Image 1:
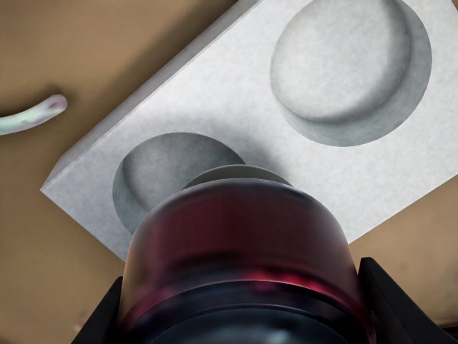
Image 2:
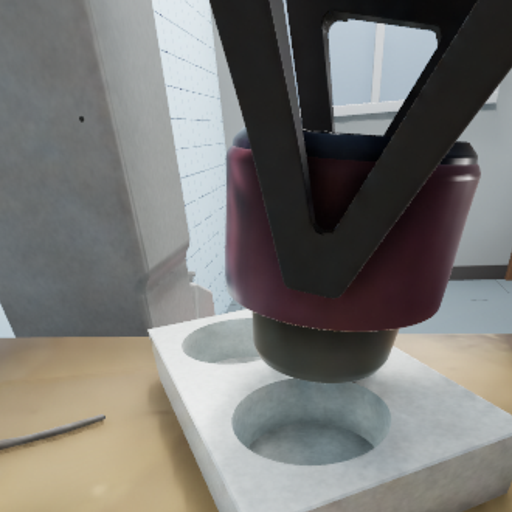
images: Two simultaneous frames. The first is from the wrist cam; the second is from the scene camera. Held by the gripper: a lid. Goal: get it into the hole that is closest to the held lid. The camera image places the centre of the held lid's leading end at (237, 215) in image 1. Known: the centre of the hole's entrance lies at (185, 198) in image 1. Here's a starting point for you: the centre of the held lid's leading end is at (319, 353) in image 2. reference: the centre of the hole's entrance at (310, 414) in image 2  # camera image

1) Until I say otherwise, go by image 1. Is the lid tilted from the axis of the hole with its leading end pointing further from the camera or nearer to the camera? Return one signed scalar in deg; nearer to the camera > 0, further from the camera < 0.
7

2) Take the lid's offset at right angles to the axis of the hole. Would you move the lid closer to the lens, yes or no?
No
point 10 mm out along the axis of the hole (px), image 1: (183, 212)
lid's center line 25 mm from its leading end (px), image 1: (241, 266)
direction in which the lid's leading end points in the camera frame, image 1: [-0.03, -0.57, 0.82]
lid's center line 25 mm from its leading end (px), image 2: (329, 284)
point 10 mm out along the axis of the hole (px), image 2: (310, 389)
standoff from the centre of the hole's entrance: 13.9 mm
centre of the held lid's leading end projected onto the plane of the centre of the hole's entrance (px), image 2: (318, 386)
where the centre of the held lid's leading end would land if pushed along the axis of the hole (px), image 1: (236, 196)

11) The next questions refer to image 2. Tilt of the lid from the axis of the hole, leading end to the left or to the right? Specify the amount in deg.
left, 7°

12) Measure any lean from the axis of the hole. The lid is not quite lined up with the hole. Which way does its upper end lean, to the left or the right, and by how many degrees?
To the right, 7°

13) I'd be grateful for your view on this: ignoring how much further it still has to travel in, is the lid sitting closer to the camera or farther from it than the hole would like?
farther

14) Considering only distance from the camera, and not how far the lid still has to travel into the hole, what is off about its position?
It is too far from the camera
